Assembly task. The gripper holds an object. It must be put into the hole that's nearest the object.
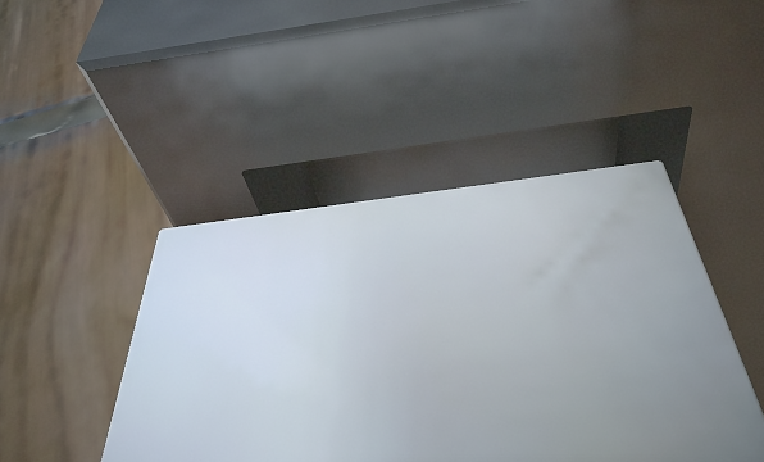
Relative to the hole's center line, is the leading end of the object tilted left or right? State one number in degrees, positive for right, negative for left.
0
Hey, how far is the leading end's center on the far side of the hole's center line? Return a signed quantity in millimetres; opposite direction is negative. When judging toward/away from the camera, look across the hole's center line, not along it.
-6.3
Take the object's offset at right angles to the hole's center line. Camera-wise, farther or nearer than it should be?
Nearer
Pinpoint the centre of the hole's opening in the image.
(478, 277)
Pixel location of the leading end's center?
(434, 333)
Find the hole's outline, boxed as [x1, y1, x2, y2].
[240, 105, 694, 389]
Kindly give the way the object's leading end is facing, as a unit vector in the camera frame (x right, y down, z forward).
[-0.04, -0.75, 0.66]
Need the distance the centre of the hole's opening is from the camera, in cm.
10.8 cm
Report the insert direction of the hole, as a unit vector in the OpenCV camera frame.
[-0.04, -0.74, 0.67]
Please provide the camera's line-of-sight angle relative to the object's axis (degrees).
57
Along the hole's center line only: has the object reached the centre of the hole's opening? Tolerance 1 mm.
no
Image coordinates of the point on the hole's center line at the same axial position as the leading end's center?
(489, 353)
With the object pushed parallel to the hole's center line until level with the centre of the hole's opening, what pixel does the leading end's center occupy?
(427, 255)
